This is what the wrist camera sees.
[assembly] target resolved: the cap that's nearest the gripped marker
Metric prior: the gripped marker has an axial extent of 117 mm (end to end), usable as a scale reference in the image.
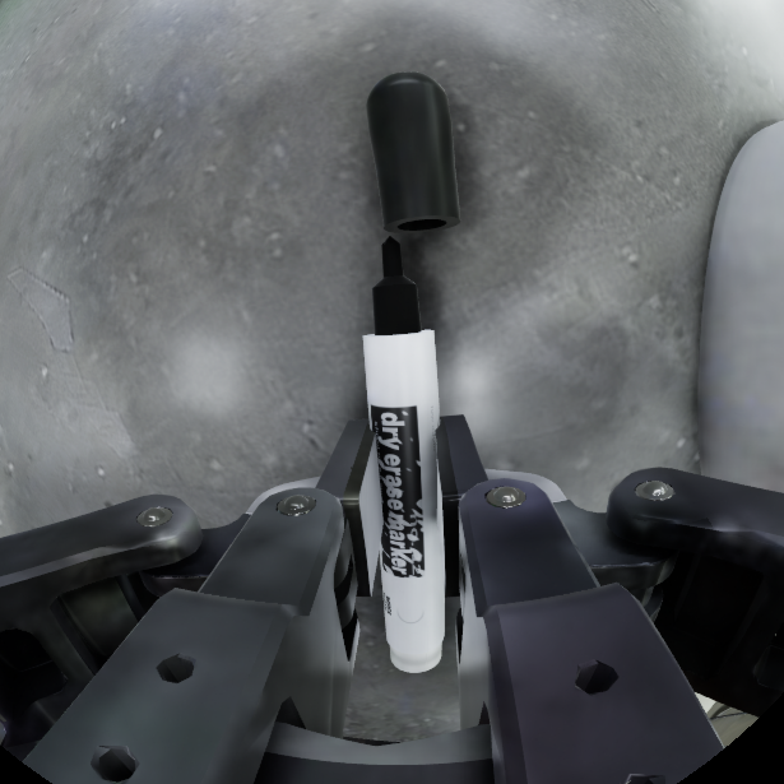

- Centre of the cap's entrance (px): (422, 225)
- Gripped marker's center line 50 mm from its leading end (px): (407, 462)
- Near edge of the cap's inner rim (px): (422, 219)
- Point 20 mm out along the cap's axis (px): (430, 319)
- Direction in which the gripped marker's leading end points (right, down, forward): [-0.08, -1.00, 0.01]
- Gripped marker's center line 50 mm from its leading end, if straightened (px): (407, 462)
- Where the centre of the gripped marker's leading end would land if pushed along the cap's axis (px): (389, 229)
